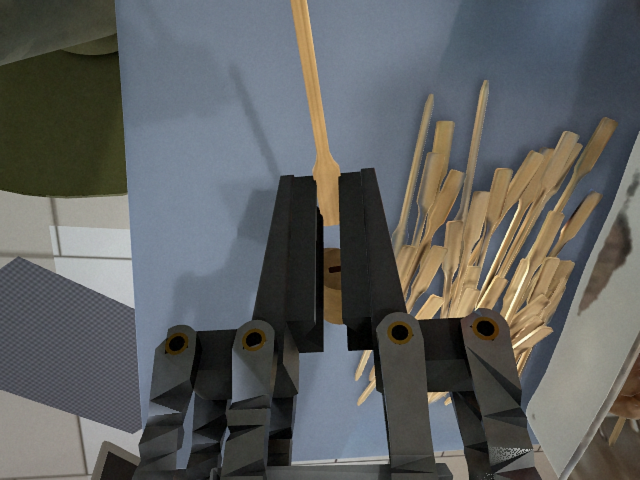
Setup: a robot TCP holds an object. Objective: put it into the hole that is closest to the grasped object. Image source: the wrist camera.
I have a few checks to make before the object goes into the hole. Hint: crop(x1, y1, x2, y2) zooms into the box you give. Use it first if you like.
crop(230, 150, 420, 340)
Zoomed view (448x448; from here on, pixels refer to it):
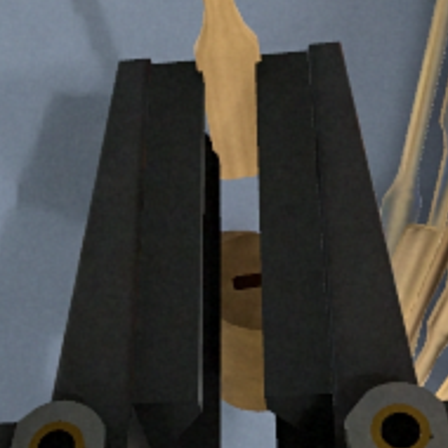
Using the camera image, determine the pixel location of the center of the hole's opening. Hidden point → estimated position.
[259, 279]
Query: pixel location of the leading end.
[246, 171]
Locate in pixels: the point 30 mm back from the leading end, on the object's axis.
[224, 36]
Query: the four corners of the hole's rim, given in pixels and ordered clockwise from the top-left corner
[231, 277], [284, 268], [288, 282], [234, 290]
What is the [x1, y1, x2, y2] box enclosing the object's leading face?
[217, 161, 275, 181]
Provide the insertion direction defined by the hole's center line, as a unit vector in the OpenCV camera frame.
[0.02, 0.65, 0.76]
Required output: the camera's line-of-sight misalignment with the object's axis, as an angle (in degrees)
39.0°
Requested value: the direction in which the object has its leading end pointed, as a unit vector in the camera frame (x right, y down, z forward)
[0.13, 0.59, 0.80]
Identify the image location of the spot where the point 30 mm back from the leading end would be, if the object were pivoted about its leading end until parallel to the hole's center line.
[246, 25]
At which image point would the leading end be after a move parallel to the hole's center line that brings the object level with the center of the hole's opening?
[246, 280]
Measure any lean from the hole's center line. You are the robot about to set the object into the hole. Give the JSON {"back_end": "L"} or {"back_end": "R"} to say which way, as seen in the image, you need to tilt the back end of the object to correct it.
{"back_end": "R"}
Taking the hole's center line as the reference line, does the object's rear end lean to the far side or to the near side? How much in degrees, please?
near side, 4.0°
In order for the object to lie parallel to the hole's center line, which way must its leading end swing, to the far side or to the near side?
near side
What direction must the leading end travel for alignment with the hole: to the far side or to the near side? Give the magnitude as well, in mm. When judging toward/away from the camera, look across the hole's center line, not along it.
far side, 0.3 mm
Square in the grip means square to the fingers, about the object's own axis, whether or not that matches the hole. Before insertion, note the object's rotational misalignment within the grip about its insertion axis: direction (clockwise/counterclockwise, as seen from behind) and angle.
Counterclockwise, 6.5°
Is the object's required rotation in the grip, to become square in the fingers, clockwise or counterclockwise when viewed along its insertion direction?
Clockwise
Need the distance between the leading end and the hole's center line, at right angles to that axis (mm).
2.5 mm
